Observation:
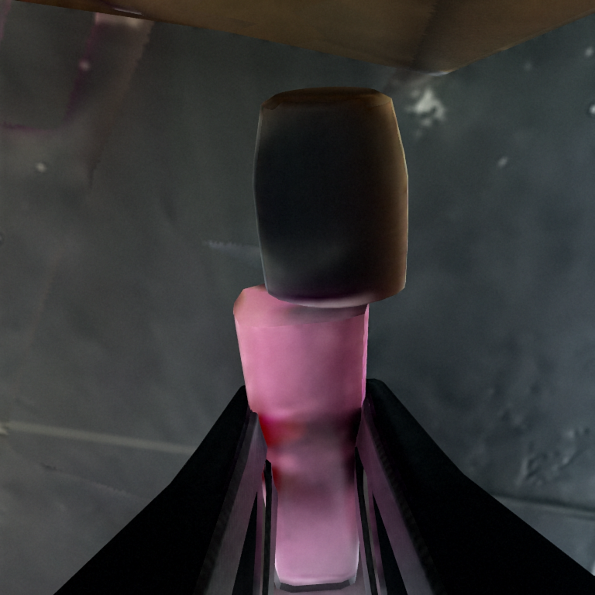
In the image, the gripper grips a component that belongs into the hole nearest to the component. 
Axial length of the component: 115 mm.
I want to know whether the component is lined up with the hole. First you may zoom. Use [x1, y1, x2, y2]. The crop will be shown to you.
[200, 335, 460, 595]
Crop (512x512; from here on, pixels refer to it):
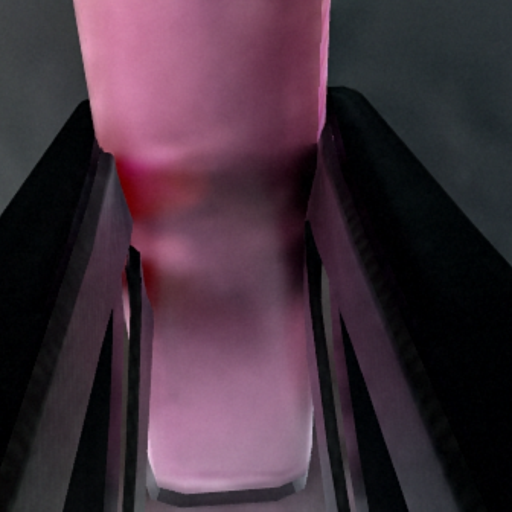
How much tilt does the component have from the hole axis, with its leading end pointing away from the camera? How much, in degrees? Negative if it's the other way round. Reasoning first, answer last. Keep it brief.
If it were straight, the component would be seen about 19° from end-on
It's seen about 24° from end-on
Its tail end leans 24 - 19 = 5° away from the camera, so its leading end points toward the camera
=> -5
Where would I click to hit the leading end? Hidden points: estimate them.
(229, 447)
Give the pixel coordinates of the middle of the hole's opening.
(225, 450)
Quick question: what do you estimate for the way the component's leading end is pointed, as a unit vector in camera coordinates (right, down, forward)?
[0.05, 0.77, 0.63]
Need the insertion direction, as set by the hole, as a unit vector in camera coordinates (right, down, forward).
[0.04, 0.72, 0.70]
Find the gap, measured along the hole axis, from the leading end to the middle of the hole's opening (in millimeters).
1.1
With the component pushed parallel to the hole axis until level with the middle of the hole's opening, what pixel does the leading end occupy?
(229, 450)
